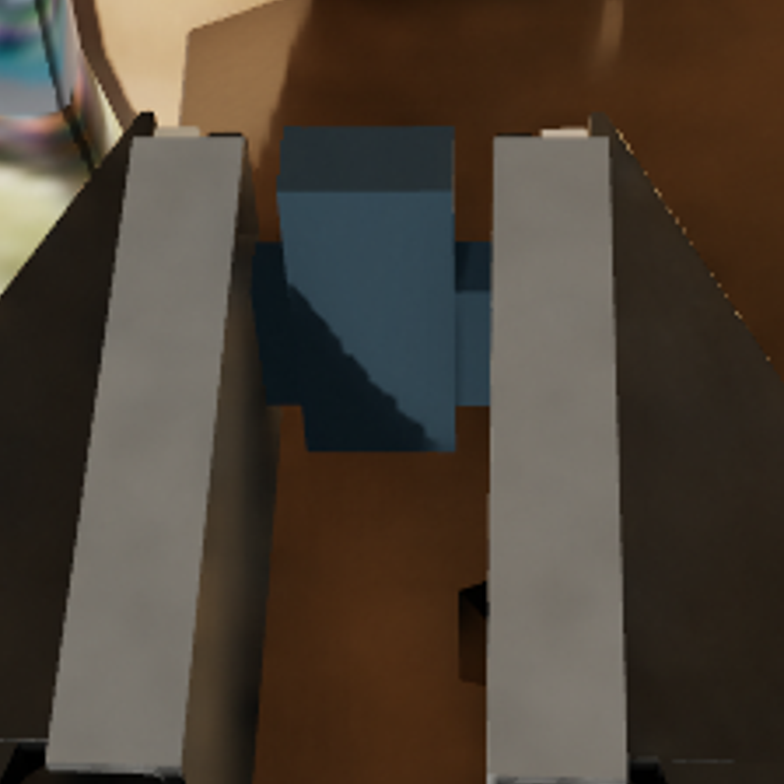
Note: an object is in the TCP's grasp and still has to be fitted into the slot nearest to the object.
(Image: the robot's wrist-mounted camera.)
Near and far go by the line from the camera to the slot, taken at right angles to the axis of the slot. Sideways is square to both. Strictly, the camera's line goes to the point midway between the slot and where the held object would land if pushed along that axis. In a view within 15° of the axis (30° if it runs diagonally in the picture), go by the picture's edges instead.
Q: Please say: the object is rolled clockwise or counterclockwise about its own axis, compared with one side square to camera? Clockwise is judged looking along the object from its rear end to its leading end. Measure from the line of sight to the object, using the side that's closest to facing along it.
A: clockwise
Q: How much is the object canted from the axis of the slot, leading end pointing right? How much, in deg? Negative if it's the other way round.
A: -21
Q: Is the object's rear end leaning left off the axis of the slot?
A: no
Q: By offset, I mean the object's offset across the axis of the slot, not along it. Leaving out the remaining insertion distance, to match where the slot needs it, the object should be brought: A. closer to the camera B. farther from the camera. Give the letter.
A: A
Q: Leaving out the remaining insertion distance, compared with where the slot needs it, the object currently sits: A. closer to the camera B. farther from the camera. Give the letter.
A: B
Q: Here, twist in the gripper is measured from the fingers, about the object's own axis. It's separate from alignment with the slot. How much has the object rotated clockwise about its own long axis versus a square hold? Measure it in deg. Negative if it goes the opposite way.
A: -1
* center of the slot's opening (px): [581, 616]
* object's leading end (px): [382, 417]
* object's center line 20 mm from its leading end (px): [369, 201]
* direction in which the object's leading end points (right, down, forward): [0.07, 0.59, 0.80]
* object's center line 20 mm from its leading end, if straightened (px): [218, 233]
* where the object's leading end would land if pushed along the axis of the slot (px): [558, 616]
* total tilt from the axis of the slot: 24°
